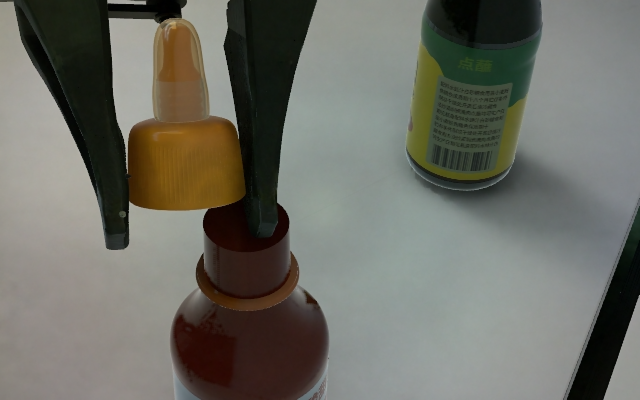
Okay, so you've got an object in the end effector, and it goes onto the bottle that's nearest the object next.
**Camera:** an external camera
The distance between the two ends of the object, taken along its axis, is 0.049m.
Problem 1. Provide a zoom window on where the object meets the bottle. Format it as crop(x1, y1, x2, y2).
crop(0, 0, 370, 370)
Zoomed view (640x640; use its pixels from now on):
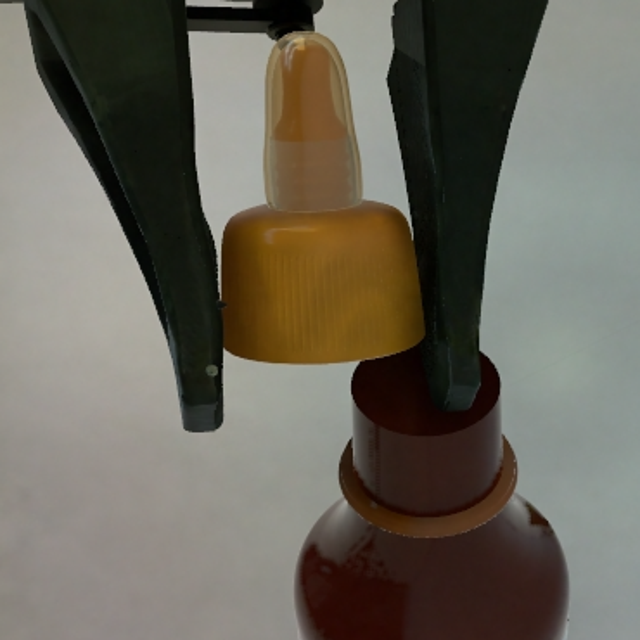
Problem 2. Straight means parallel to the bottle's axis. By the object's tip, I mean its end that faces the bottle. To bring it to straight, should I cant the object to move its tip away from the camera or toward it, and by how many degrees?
Tip away from the camera, 28°
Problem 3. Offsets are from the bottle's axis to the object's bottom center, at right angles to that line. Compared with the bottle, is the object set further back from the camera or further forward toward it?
Further back
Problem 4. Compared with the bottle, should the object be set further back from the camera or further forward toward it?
Further forward
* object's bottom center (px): (324, 340)
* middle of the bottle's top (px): (426, 384)
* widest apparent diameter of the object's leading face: 203 px
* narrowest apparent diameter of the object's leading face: 46 px
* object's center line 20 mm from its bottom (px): (317, 218)
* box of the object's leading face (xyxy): [222, 317, 425, 365]
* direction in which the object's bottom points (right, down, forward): [0.02, 0.97, 0.24]
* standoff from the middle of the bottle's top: 8 mm
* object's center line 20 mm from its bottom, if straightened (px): (318, 242)
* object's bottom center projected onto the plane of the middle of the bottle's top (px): (326, 375)
